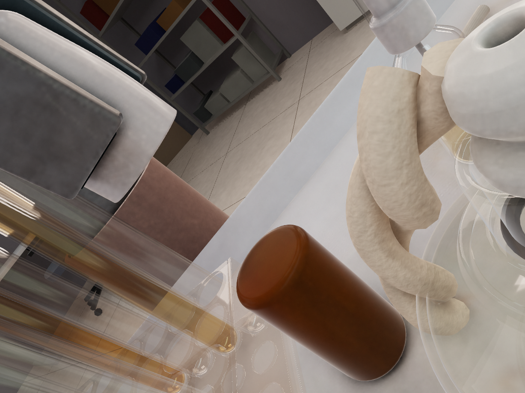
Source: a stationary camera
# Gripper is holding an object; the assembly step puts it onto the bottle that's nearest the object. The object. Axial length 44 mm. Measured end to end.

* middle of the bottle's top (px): [266, 261]
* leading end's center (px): [146, 156]
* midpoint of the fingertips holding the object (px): [112, 126]
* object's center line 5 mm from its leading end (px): [129, 145]
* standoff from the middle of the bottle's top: 50 mm
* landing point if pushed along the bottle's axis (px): [273, 254]
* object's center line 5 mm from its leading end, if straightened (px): [130, 144]

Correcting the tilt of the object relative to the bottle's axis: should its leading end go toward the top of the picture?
no

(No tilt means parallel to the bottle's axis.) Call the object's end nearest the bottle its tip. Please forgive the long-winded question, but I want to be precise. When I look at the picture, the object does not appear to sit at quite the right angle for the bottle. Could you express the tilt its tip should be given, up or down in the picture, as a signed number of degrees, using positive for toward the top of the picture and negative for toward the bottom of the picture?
-6°

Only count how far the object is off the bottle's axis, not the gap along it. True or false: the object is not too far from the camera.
True

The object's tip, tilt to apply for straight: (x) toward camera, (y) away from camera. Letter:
y

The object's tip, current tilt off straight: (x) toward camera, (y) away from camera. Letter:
x
